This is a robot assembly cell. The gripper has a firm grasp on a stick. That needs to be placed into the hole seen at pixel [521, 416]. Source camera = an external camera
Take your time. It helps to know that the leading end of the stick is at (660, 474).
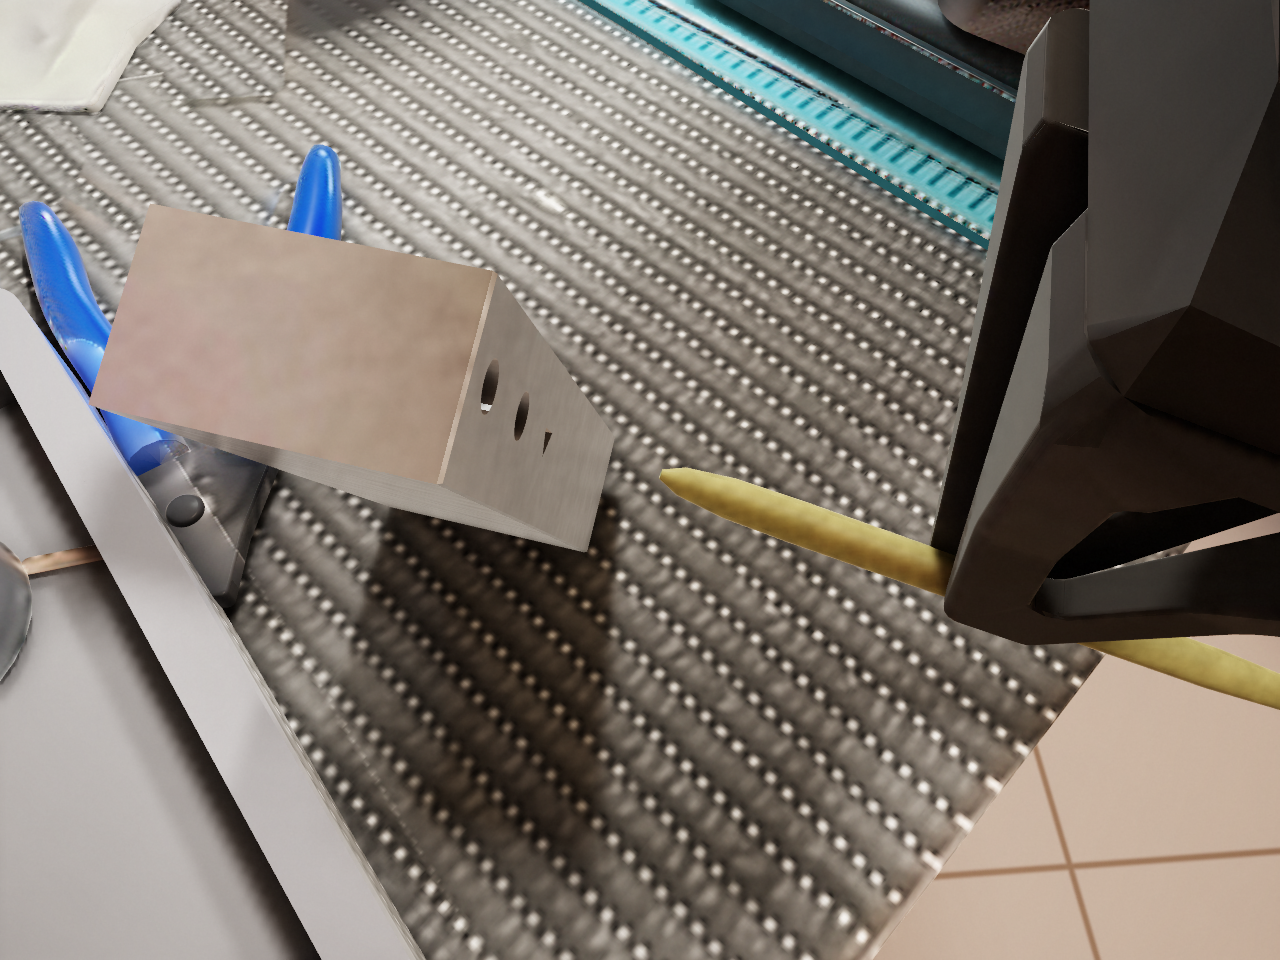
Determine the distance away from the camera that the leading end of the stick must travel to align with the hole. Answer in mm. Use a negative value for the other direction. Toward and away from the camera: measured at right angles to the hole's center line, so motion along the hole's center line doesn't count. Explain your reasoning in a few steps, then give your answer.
Leading end at (660, 474), hole at (521, 416)
Gap along the axis ≈ 19.9 mm
Pushed straight in, it lands at (527, 444)
Its miss has a component of 11.7 px away from the camera
Scale that way ≈ 1.82 px/mm
Offset = 11.7 / 1.82 = 6.4 mm
=> -6.4

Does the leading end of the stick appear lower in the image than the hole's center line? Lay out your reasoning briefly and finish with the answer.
Leading end at (660, 474), hole at (521, 416)
Gap along the axis ≈ 19.9 mm
Pushed straight in, it lands at (527, 444)
Its miss has a component of 26.9 px down in the image
Scale that way ≈ 7.05 px/mm
Offset = 26.9 / 7.05 = 3.8 mm
=> yes

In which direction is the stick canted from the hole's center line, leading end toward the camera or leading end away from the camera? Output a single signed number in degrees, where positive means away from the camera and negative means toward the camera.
-14

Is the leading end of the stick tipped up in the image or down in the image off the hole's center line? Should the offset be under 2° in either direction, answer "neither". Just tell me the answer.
up
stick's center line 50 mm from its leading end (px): (977, 585)
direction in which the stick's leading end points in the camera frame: [-0.94, -0.33, -0.11]
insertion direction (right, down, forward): [-0.97, -0.21, 0.14]
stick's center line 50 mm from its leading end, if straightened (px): (1018, 552)
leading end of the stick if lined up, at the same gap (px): (660, 446)
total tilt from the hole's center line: 16°
